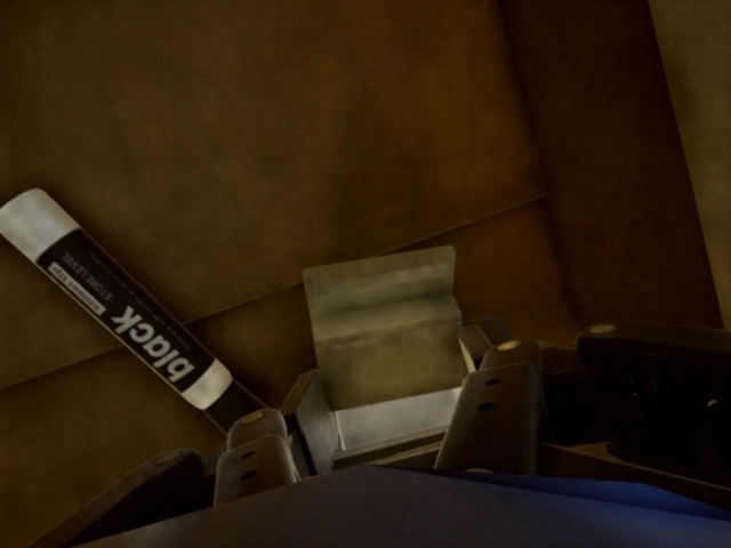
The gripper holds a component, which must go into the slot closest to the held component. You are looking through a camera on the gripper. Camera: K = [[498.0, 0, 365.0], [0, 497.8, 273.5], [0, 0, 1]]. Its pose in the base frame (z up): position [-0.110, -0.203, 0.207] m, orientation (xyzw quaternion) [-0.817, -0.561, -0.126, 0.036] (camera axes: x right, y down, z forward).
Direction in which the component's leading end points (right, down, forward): [0.05, 0.75, 0.66]
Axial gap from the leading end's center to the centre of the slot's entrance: 9.3 mm
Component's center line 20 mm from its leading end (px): (387, 334)

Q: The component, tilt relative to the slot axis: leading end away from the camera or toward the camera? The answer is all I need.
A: Toward

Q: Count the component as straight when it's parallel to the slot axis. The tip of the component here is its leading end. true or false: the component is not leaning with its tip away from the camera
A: true
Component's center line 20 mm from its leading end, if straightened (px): (388, 347)

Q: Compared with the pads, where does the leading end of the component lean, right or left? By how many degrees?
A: 13° left
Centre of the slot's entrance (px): (402, 403)

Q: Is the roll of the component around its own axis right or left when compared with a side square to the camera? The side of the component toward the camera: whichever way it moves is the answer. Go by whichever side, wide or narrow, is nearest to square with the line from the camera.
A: Right

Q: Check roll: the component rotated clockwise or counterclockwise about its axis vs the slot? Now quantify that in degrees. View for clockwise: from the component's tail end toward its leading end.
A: 2° clockwise

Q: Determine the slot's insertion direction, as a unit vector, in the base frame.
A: [0.69, 0.00, -0.73]

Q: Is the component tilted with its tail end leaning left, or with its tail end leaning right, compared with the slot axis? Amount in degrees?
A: 0°

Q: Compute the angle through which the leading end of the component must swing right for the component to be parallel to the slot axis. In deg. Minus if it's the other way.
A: 0

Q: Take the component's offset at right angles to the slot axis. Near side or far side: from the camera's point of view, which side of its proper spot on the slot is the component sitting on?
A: Far side

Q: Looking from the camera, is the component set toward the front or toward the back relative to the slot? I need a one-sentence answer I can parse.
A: It is set toward the back.
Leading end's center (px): (389, 376)
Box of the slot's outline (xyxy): [330, 359, 477, 451]
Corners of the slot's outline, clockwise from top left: (330, 390), (456, 359), (477, 417), (343, 451)

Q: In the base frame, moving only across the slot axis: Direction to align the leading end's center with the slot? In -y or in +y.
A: +y

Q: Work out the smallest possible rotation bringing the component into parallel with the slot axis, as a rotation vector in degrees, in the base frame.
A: [4, 12, 4]
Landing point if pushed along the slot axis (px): (389, 387)
